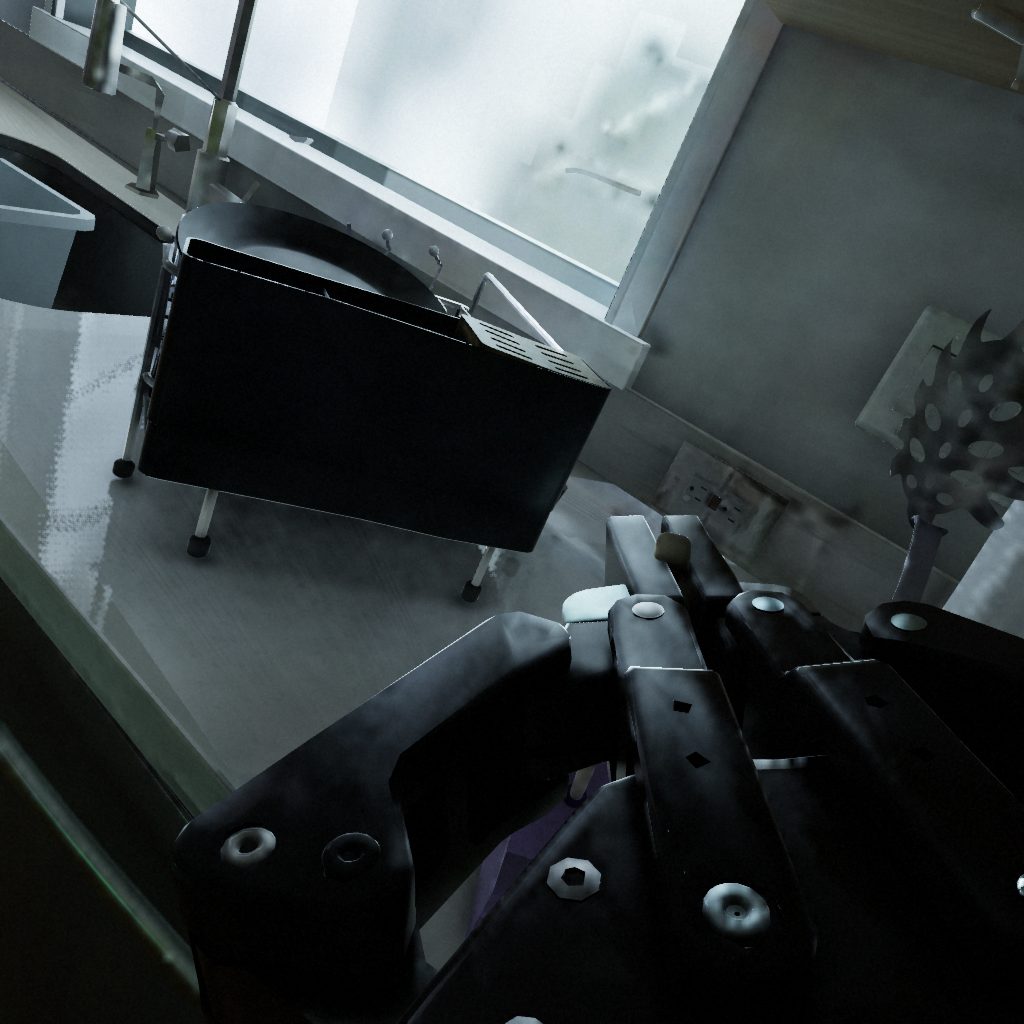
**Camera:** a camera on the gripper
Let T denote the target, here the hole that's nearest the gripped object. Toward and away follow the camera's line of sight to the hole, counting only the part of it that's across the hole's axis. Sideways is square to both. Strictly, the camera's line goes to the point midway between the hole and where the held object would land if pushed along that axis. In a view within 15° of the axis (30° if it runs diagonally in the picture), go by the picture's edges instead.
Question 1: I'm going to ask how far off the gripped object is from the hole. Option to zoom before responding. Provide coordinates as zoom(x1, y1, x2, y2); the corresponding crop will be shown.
zoom(500, 730, 600, 830)
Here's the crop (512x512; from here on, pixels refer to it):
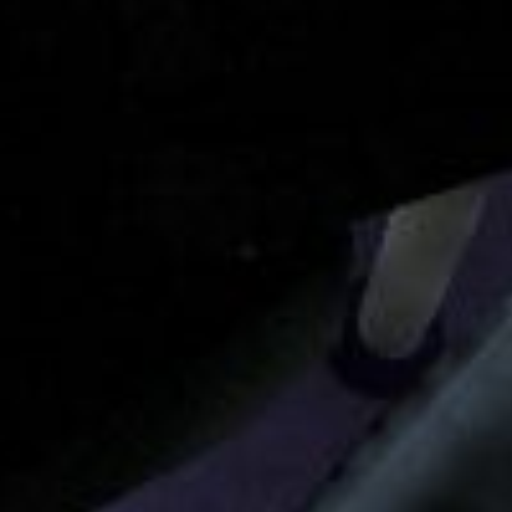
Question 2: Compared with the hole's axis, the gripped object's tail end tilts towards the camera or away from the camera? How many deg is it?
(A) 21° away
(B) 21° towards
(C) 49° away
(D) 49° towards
B
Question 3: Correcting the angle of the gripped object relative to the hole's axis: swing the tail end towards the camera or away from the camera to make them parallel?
away
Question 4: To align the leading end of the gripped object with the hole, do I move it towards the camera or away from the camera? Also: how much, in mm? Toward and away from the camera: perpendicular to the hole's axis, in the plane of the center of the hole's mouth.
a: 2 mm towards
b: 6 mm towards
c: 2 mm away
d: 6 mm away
c
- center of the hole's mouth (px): [381, 338]
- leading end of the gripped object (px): [390, 327]
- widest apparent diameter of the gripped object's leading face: 71 px
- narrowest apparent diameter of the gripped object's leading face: 66 px
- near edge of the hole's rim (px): [358, 394]
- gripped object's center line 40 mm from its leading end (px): [433, 218]
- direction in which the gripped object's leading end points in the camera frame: [-0.01, 0.50, 0.87]
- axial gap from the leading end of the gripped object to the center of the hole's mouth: 5 mm
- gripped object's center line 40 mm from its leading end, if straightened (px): [505, 49]
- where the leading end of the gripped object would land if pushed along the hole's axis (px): [376, 359]
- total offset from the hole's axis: 2 mm
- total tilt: 21°
